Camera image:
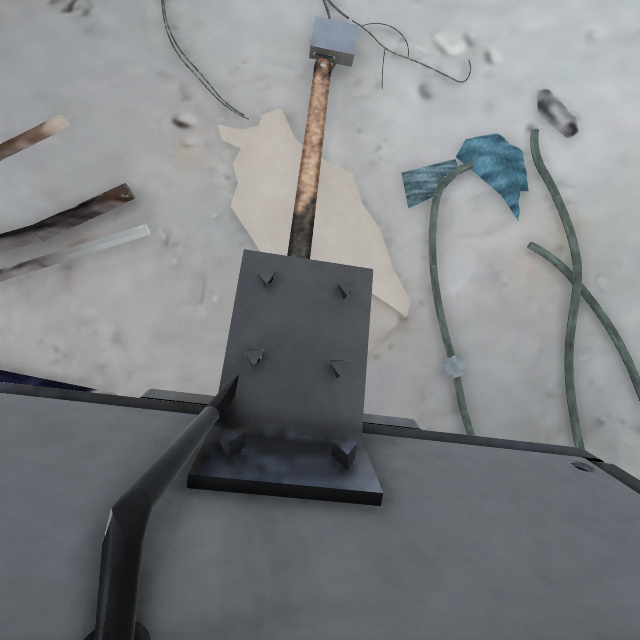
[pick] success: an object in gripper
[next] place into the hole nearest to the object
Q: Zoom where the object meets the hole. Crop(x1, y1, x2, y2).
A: crop(270, 10, 370, 110)
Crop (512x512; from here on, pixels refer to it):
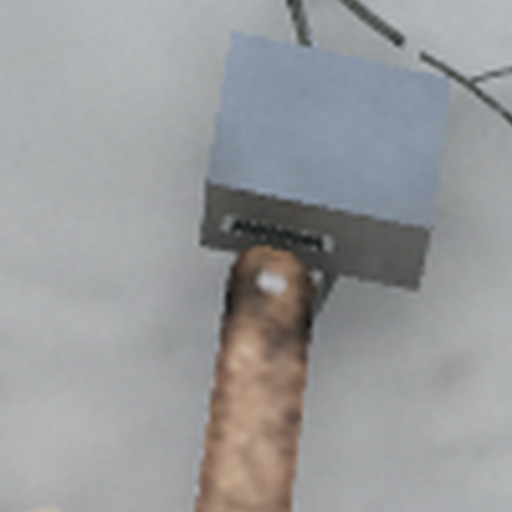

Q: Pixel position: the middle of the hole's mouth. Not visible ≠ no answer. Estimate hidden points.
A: (278, 234)

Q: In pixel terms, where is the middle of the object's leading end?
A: (275, 253)

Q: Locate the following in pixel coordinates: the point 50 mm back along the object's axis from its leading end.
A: (244, 496)

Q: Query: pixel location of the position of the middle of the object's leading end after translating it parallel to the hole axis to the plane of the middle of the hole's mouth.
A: (276, 246)

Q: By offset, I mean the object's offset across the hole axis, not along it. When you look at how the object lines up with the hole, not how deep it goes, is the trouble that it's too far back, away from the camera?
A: Yes

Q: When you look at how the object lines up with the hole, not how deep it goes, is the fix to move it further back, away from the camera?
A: No

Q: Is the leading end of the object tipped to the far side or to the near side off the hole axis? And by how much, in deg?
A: far side, 7.5°

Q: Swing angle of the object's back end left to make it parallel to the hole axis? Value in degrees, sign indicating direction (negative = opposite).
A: 0.8
